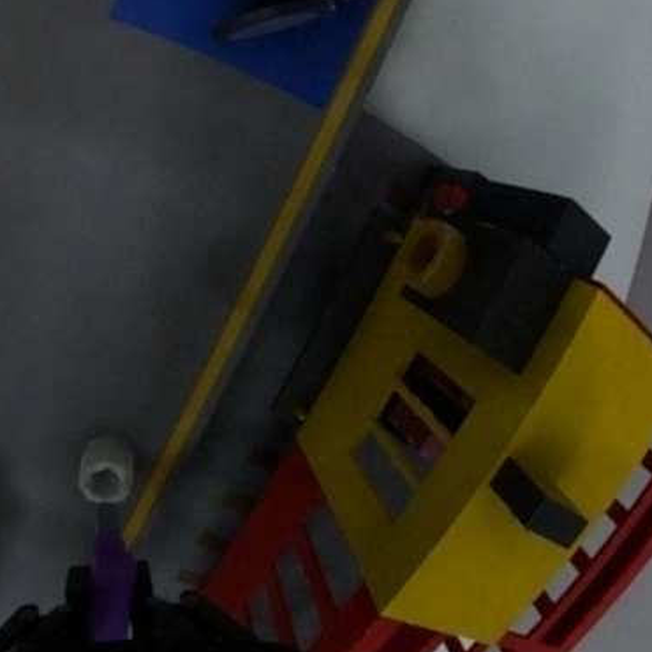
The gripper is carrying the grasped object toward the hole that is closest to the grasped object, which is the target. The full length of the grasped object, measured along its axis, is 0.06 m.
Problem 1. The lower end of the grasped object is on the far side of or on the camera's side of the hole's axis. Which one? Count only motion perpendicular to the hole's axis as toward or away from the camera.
Camera's side
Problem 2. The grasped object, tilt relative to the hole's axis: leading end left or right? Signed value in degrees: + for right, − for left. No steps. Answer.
-3
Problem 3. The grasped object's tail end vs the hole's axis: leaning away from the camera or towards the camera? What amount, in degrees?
1 degree towards
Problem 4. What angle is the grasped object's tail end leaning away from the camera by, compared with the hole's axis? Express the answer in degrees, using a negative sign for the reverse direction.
-1
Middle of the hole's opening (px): [105, 484]
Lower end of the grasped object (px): [106, 507]
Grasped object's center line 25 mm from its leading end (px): [108, 547]
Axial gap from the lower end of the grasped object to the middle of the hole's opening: 28.1 mm
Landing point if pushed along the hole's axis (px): [108, 470]
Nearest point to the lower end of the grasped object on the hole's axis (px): [103, 522]
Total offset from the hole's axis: 7.2 mm
